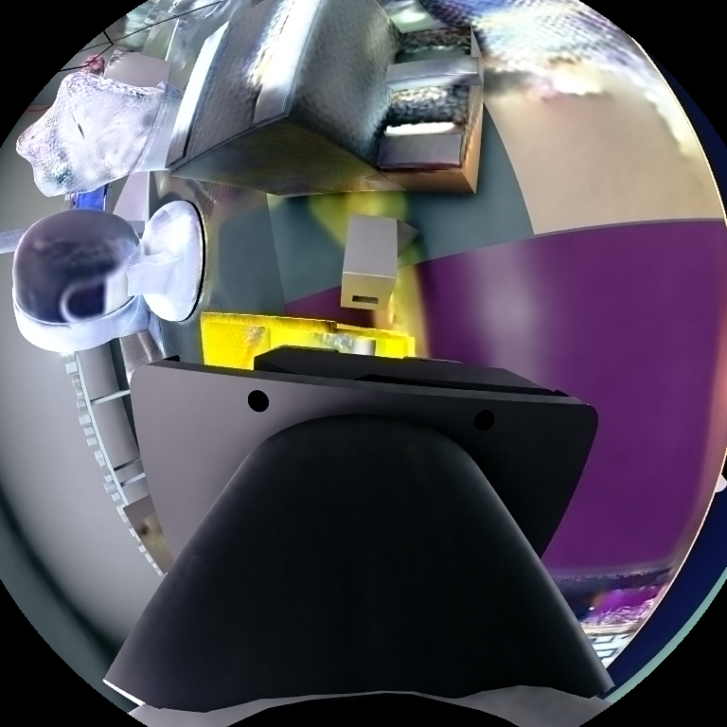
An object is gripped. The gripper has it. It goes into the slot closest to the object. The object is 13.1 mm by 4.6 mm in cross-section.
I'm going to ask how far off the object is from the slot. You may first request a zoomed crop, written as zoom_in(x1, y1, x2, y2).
zoom_in(320, 270, 420, 370)
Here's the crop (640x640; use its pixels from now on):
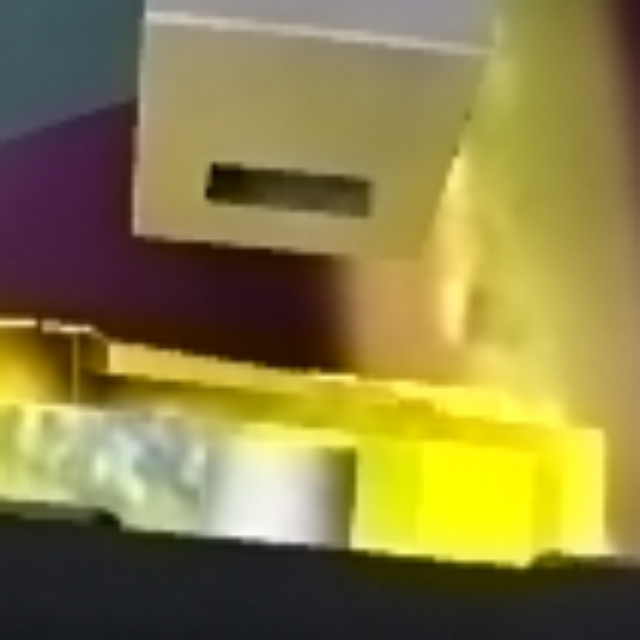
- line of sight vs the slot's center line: 59 degrees
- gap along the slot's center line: 0.0235 m
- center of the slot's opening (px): (293, 191)
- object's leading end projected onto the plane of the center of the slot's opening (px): (297, 214)
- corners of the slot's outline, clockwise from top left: (209, 162), (384, 180), (373, 218), (204, 202)
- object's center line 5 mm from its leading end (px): (278, 507)
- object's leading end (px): (283, 451)
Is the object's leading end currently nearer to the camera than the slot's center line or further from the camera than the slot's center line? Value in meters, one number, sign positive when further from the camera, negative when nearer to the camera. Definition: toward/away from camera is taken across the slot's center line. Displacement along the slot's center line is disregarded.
0.0040
